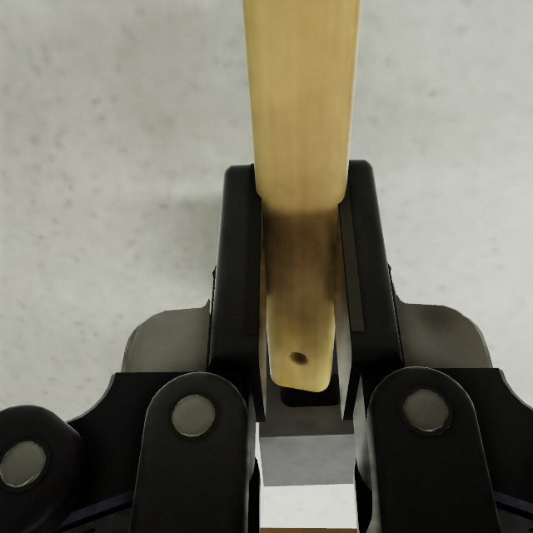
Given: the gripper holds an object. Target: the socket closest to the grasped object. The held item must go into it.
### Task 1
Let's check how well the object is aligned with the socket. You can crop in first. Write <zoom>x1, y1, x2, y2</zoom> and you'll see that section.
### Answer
<zoom>190, 190, 430, 430</zoom>
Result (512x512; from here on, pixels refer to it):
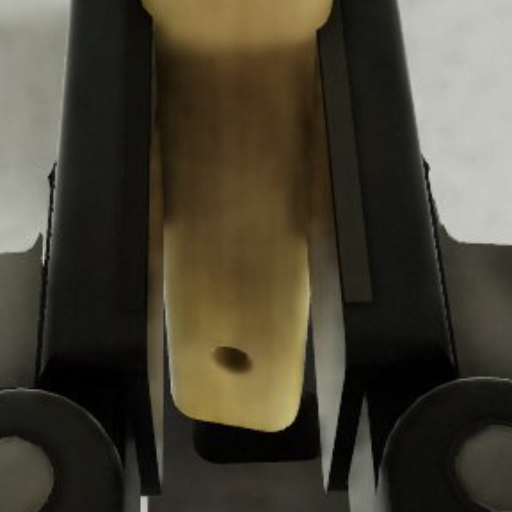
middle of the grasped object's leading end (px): (237, 403)
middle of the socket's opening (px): (259, 425)
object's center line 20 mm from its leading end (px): (237, 281)
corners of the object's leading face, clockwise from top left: (187, 365), (300, 384), (289, 443), (172, 422)
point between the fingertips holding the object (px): (232, 28)
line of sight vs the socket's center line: 33°
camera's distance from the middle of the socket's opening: 13.0 cm
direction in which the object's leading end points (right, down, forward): [0.04, 0.71, 0.70]
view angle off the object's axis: 34°
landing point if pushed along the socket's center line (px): (237, 427)
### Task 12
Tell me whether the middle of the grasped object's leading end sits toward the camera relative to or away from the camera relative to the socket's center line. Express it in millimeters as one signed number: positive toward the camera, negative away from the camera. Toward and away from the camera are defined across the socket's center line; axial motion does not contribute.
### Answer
0.4
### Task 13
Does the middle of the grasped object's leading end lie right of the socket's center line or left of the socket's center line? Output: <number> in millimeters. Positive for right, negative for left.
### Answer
-2.4
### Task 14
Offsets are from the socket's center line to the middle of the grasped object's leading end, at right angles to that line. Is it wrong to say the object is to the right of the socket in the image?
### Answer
Yes
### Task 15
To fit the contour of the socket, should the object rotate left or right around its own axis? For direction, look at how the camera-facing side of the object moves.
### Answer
right
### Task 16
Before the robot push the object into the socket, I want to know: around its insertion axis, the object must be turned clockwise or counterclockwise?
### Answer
Counterclockwise
